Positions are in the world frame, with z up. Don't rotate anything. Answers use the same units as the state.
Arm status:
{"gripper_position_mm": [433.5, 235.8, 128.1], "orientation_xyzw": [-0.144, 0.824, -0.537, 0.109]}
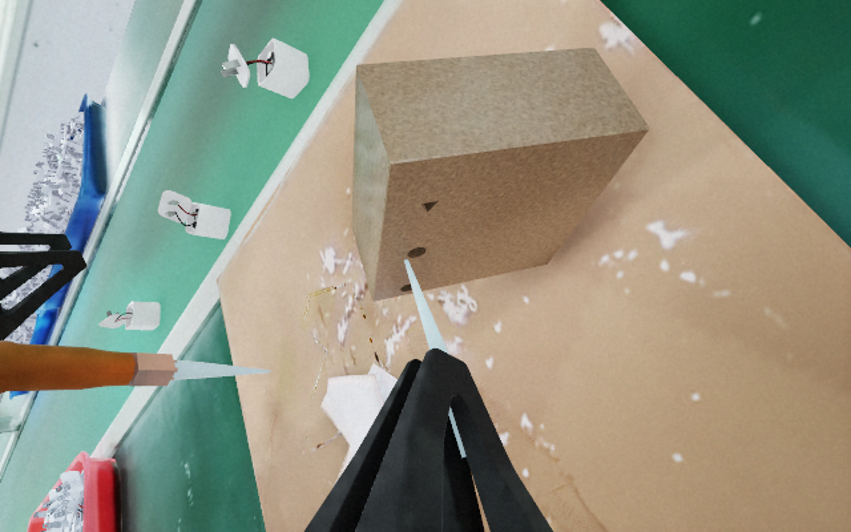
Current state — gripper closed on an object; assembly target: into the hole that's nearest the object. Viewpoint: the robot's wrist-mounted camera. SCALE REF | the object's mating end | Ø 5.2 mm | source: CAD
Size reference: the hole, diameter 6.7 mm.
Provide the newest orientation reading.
[-0.144, 0.824, -0.537, 0.109]
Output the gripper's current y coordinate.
235.8
